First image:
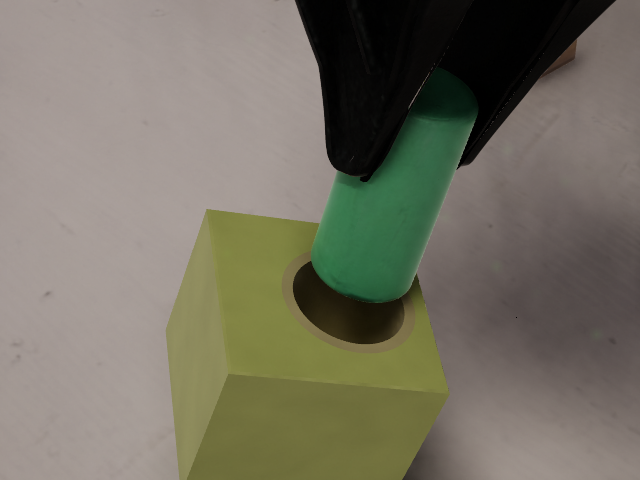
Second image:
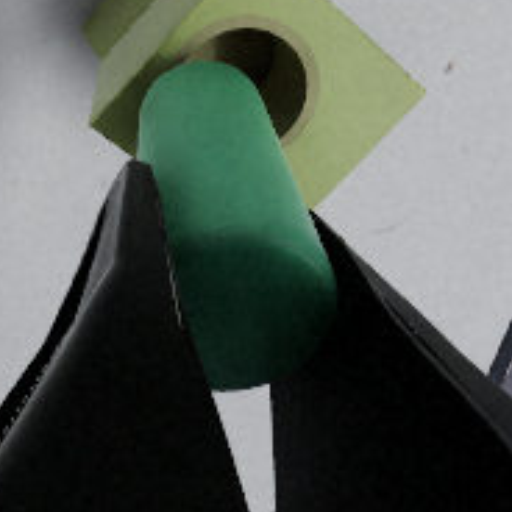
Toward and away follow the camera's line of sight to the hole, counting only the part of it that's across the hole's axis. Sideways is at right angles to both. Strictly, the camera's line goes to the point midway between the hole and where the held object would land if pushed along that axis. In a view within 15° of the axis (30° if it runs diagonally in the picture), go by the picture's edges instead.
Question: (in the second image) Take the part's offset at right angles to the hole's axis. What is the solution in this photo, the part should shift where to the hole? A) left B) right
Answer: B
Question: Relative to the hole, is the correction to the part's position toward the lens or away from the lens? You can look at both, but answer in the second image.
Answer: Toward the lens
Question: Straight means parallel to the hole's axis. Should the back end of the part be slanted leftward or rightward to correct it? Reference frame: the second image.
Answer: It should be slanted rightward.
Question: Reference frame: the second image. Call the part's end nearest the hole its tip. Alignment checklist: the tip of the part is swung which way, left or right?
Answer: right
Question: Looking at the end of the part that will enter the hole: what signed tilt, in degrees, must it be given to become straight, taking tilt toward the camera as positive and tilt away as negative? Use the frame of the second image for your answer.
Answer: -4°
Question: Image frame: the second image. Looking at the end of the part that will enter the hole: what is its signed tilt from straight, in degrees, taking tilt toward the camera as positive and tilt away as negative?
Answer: 4°
